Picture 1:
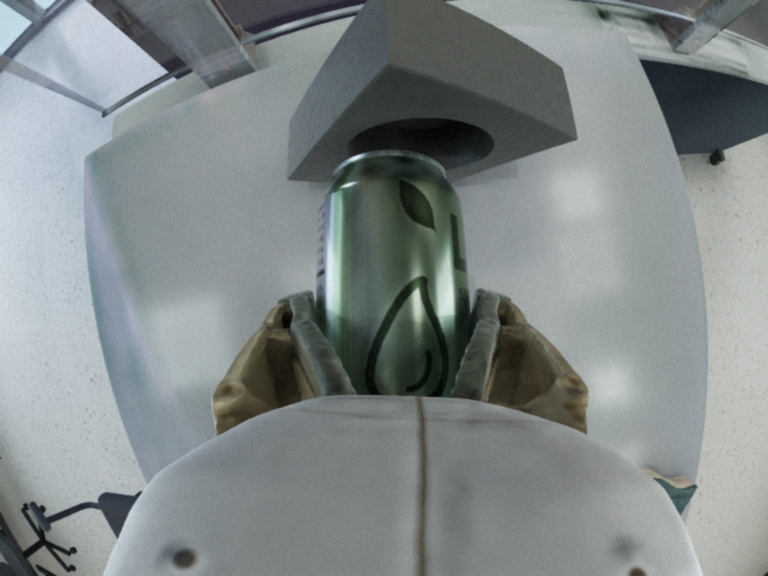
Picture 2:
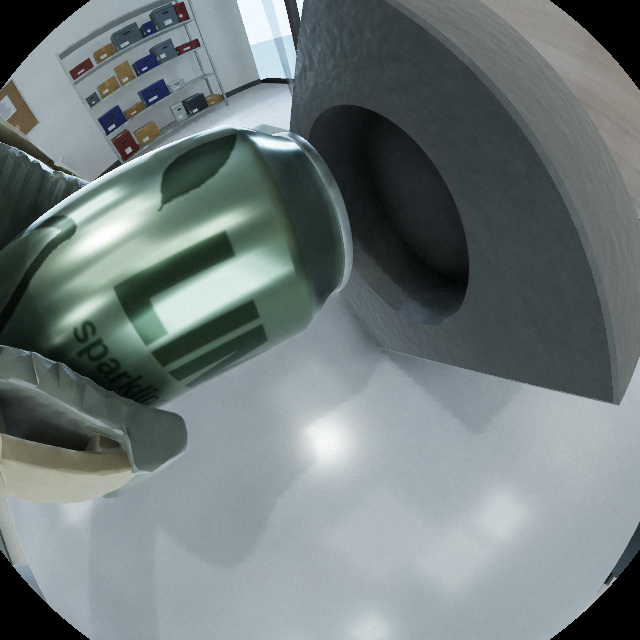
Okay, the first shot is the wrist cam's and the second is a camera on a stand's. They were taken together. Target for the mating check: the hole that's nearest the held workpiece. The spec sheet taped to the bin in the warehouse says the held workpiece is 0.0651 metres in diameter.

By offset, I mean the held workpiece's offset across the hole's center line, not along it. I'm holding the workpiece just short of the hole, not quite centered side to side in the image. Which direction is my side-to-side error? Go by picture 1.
Leftward.
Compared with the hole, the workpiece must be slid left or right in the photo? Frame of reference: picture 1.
Right
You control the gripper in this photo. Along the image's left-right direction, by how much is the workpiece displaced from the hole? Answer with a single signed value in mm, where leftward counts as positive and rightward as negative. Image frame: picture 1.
+15.7 mm
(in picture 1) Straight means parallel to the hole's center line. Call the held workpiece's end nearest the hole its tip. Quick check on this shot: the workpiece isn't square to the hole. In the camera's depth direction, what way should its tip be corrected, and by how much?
Toward the camera, 10.6°
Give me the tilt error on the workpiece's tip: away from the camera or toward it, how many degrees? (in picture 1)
Away from the camera, 10.6°
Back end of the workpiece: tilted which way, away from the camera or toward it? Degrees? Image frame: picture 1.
Toward the camera, 10.6°
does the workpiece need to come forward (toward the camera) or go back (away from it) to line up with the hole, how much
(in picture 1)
back, 1.6 mm
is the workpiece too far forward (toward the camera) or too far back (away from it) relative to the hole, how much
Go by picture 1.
too far forward, 1.6 mm
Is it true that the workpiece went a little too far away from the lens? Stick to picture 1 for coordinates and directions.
No
